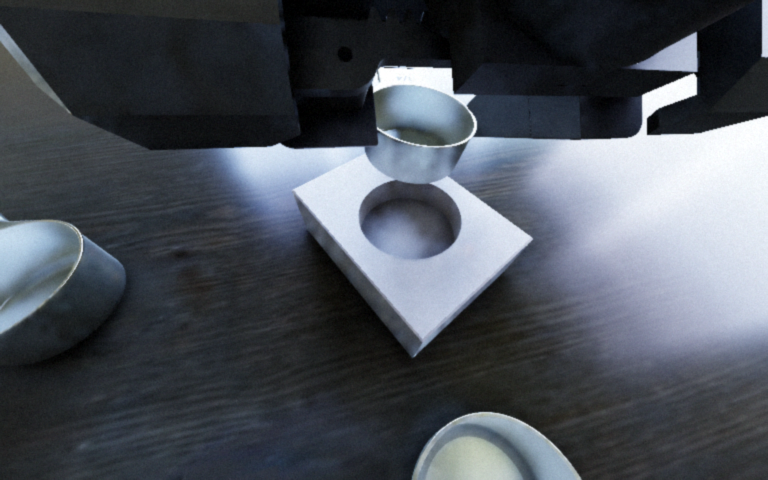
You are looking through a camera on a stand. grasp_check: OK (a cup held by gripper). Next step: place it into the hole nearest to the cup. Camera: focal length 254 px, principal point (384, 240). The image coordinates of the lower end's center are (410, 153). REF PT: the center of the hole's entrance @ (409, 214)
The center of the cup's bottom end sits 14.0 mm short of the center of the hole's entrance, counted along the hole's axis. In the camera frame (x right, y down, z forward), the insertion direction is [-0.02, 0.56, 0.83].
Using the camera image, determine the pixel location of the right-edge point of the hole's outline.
(461, 221)
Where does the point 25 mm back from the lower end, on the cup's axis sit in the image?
(420, 112)
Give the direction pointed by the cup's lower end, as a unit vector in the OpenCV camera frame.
[-0.12, 0.57, 0.81]
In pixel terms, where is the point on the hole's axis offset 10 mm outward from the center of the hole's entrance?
(411, 202)
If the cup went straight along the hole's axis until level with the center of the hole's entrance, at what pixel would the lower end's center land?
(407, 172)
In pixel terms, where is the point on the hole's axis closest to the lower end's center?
(412, 197)
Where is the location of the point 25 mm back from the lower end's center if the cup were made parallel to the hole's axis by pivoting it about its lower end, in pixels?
(415, 112)
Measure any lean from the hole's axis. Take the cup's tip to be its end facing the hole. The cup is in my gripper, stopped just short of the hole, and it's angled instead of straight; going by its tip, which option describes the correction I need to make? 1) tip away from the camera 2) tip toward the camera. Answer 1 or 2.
1
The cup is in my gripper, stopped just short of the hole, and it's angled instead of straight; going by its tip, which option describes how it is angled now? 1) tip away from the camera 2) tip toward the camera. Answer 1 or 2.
2
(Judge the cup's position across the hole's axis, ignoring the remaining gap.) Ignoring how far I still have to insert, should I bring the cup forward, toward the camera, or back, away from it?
I should bring it forward.
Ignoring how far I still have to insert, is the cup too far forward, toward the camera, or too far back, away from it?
It's too far back.
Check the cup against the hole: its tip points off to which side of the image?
Left
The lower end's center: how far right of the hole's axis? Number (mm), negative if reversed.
-4.6
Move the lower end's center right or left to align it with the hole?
right
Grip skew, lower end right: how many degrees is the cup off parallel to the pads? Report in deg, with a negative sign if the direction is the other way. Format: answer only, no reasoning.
0
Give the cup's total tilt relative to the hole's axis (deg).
6 degrees
